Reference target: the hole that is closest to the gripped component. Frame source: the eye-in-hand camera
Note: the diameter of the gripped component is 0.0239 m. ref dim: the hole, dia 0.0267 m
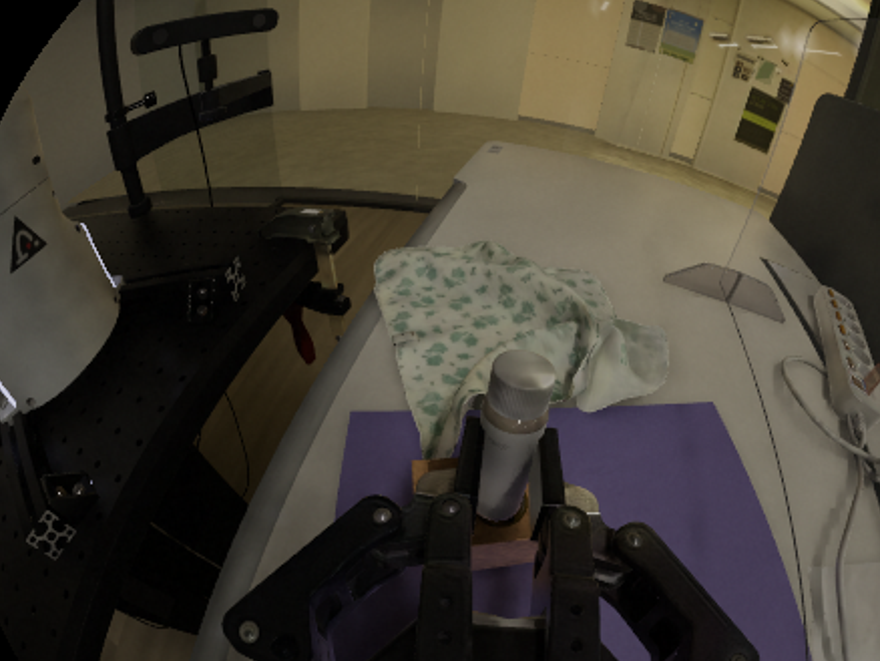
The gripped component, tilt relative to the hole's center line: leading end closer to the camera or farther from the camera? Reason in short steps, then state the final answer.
If it were straight, the gripped component would be seen about 24° from end-on
It's seen about 33° from end-on
Its upper end leans 33 - 24 = 9° farther from the camera, so its leading end points closer to the camera
Answer: closer
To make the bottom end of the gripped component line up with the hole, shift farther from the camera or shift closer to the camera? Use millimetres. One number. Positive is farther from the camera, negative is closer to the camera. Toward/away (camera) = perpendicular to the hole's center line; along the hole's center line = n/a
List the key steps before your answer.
Leading end at (494, 500), hole at (499, 500)
Gap along the axis ≈ 18.5 mm
Pushed straight in, it lands at (491, 514)
Its miss has a component of 15.7 px closer to the camera
Scale that way ≈ 1.78 px/mm
Offset = 15.7 / 1.78 = 8.8 mm
Answer: 8.8
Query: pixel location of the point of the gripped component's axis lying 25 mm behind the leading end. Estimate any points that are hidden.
(502, 468)
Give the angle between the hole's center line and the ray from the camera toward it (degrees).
24
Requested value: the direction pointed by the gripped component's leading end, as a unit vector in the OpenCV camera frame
[-0.14, 0.77, 0.62]
